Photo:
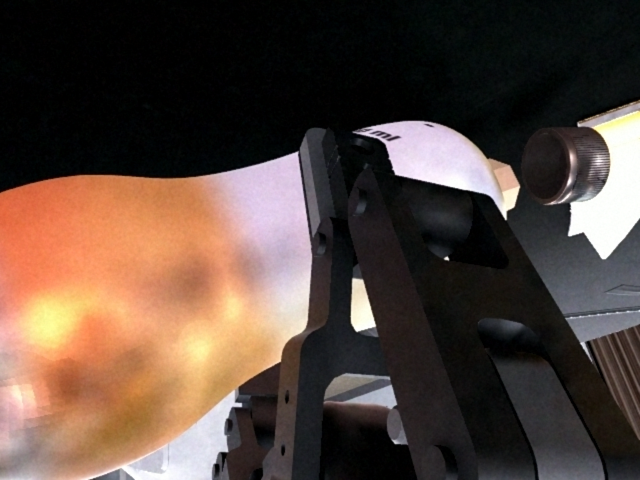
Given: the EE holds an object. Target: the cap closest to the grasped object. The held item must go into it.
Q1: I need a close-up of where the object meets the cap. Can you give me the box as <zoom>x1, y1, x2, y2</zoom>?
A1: <zoom>410, 90, 600, 280</zoom>
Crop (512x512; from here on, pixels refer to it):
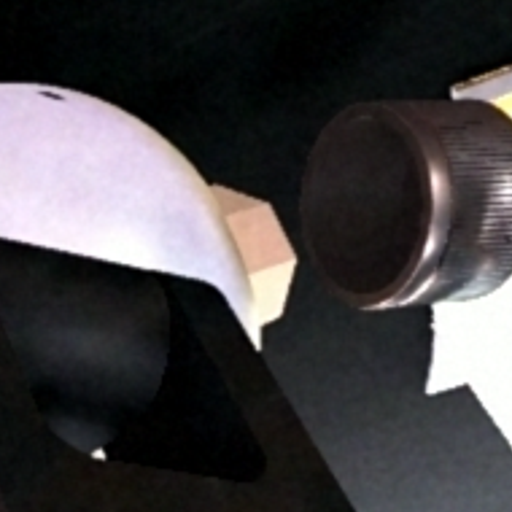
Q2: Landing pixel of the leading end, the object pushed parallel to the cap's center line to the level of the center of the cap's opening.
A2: (285, 259)
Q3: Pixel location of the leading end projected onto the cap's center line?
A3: (296, 209)
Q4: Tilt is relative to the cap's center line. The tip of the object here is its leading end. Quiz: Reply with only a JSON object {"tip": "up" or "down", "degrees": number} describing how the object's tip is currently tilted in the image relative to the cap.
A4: {"tip": "up", "degrees": 7.9}
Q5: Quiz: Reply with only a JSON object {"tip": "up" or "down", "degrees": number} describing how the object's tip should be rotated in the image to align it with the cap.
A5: {"tip": "down", "degrees": 7.9}
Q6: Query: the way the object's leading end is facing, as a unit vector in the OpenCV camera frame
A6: [0.75, -0.23, 0.62]
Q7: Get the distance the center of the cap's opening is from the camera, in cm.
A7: 23.9 cm
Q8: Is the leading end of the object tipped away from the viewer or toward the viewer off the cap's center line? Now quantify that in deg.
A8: 26.5° away
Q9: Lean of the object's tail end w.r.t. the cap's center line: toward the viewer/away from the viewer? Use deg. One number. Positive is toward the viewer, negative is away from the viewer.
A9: +26.5
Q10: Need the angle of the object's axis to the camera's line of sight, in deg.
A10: 33.1
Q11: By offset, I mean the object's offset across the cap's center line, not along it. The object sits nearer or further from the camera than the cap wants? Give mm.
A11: Further, 19.6 mm.
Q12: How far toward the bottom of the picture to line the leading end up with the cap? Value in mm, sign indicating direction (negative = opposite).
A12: -7.7
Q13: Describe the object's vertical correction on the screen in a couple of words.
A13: Move it up
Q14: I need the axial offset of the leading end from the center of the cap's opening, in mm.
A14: 11.2
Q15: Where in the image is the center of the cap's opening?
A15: (362, 206)
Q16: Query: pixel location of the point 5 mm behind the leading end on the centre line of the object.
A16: (207, 267)
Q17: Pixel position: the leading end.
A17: (224, 262)
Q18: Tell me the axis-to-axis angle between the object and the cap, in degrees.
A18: 27.5
